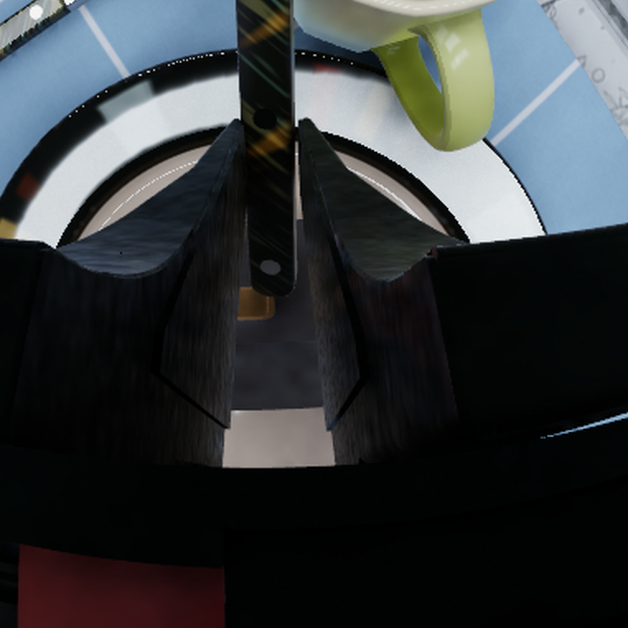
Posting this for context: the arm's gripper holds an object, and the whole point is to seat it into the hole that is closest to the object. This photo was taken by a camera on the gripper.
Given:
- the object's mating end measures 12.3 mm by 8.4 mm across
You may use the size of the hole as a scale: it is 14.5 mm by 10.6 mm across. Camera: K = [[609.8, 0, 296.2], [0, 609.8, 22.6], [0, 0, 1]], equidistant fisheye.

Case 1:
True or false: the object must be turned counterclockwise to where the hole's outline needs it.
True
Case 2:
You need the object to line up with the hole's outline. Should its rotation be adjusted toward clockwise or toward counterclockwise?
It should be adjusted toward counterclockwise.
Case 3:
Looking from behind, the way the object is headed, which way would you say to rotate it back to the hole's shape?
Counterclockwise.
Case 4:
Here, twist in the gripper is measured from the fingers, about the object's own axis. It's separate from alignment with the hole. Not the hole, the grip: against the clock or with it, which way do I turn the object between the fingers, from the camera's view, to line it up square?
against
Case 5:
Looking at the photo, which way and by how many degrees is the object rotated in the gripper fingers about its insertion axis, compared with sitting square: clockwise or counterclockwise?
clockwise, 8°
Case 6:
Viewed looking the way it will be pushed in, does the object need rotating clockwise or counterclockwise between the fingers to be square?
counterclockwise
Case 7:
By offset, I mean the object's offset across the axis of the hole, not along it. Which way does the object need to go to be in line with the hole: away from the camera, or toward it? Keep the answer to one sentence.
It needs to go toward the camera.
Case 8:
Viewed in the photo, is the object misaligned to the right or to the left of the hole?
Right
